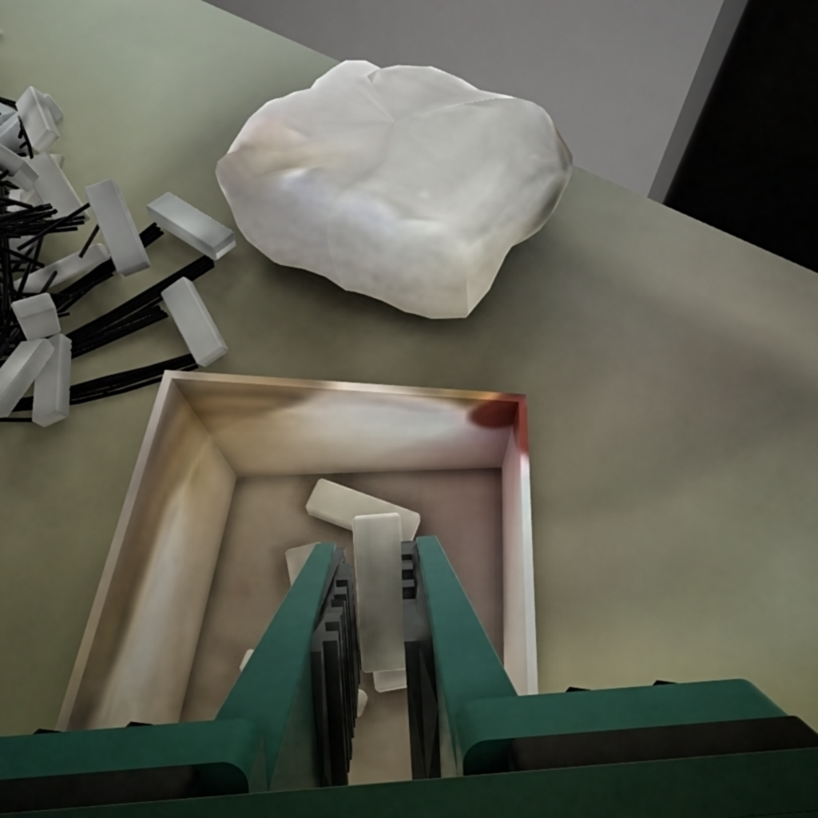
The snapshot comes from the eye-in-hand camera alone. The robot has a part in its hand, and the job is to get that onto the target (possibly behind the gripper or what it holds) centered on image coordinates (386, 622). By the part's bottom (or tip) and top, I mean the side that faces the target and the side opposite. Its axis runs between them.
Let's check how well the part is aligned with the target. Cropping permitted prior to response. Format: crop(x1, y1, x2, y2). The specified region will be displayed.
crop(200, 440, 500, 740)
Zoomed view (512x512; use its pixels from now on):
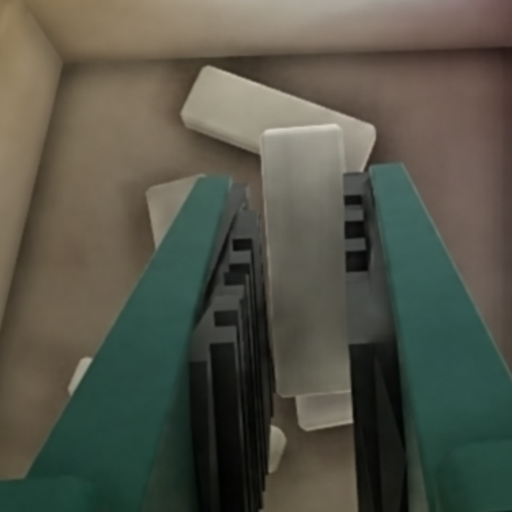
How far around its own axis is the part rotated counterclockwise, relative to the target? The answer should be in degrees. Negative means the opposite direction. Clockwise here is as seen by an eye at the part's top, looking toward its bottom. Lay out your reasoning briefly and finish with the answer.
Across its bottom, its midline runs from [270, 256] to [351, 250]
Matched to the target, that would run from [271, 260] to [351, 246]
So it's rolled about 5° clockwise
So: -5
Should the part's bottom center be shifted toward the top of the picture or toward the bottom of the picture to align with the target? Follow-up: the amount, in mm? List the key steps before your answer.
Bottom at [311, 253], target at [318, 311]
Gap along the axis ≈ 34.2 mm
Pushed straight on, it lands at [324, 305]
Its miss has a component of 5.9 px toward the top of the picture
Scale that way ≈ 6.66 px/mm
Offset = 5.9 / 6.66 = 0.9 mm
So: down, 0.9 mm
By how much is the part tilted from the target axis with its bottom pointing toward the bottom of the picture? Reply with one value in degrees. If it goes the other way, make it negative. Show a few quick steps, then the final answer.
Bottom at [311, 253]
10 mm back along its center line: [308, 266]
If it were straight, that would be at [306, 233]
The difference has a component of 31.2 px toward the bottom of the picture
At about 8.42 px/mm, that's 31.2 / 8.42 = 3.7 mm
Its top leans asin(3.7 / 10) = 22° that way, so its bottom points toward the top of the picture
So: -22
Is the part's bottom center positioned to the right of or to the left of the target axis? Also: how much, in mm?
right, 0.9 mm
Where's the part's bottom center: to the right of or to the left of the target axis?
right
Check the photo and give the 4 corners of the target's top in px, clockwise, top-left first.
[272, 215], [336, 204], [369, 417], [298, 429]
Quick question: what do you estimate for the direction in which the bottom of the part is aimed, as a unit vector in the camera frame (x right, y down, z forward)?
[-0.01, 0.12, 0.99]
